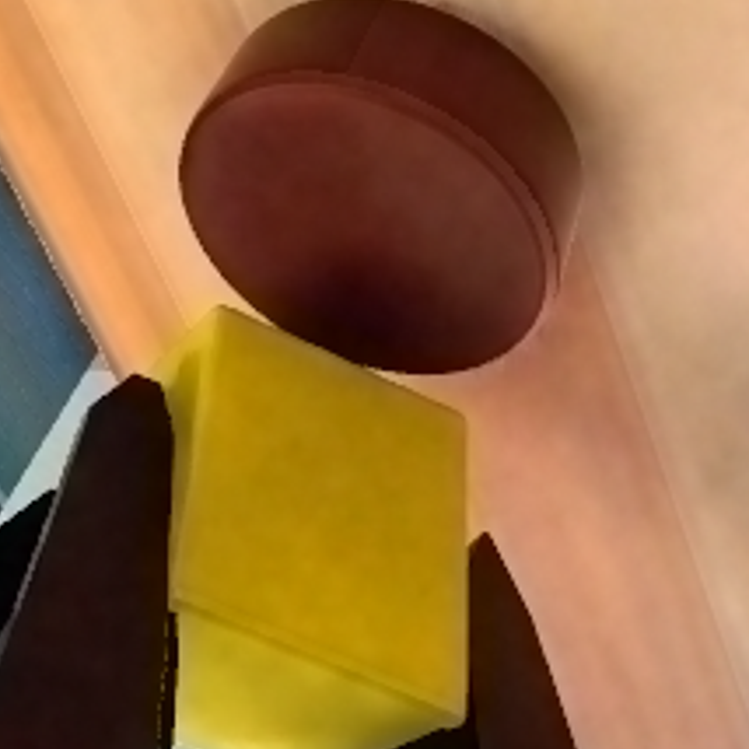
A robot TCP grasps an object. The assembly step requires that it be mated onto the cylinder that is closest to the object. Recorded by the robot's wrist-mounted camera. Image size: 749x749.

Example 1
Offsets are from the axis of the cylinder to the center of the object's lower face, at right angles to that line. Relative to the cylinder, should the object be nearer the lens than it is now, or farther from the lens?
Nearer
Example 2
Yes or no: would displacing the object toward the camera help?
Yes
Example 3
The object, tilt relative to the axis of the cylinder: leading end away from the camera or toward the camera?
Toward
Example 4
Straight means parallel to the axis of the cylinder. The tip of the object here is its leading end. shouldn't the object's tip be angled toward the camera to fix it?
no
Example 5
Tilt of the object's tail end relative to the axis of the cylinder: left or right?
Right
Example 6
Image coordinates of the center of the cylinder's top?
[352, 238]
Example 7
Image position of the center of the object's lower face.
[277, 412]
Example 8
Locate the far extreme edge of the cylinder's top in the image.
[302, 349]
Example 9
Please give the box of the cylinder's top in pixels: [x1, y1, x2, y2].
[174, 80, 552, 382]
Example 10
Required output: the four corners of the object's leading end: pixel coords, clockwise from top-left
[99, 411], [218, 295], [473, 412], [327, 511]
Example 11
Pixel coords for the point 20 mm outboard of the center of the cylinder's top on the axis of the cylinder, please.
[287, 381]
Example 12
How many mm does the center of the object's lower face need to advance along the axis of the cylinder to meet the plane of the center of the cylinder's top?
11.8 mm
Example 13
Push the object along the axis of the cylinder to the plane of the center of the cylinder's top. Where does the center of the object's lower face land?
[313, 331]
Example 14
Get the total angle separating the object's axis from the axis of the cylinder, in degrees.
16°
